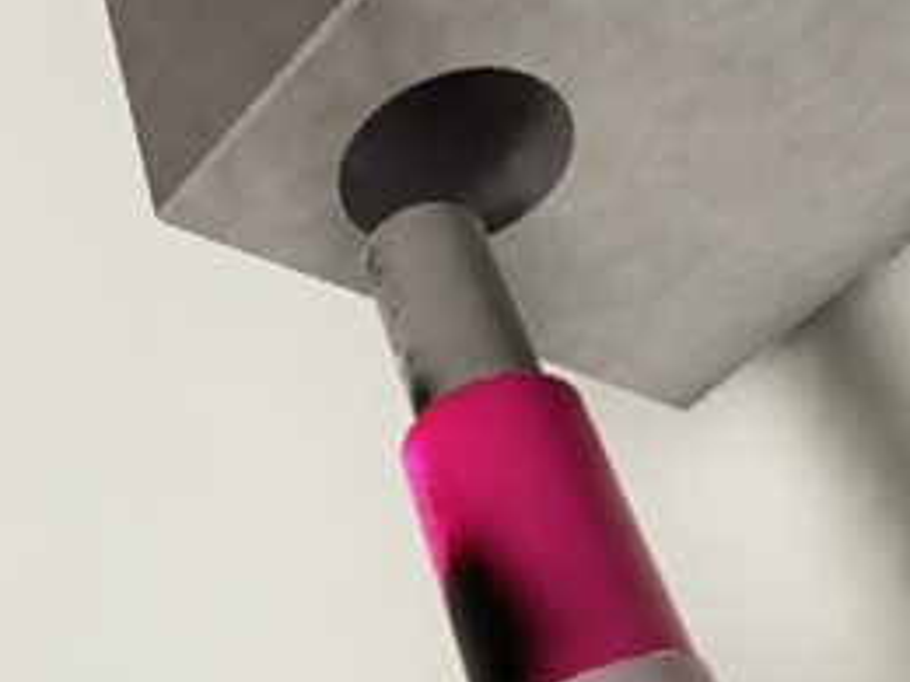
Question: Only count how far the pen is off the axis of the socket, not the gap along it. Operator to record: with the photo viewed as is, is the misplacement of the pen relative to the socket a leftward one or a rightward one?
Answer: Leftward
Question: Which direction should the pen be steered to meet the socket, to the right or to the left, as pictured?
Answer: It should be steered to the right.
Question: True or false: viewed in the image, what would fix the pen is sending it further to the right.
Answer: True
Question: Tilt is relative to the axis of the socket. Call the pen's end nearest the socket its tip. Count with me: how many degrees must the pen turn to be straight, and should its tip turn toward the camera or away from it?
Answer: 2 degrees, toward the camera.
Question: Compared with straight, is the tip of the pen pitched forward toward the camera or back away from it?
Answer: The tip is pitched back away from the camera.
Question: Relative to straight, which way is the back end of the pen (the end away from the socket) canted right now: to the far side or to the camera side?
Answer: Camera side
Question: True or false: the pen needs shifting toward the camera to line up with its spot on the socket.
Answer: True
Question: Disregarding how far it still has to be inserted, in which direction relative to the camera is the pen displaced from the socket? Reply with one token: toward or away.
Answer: away
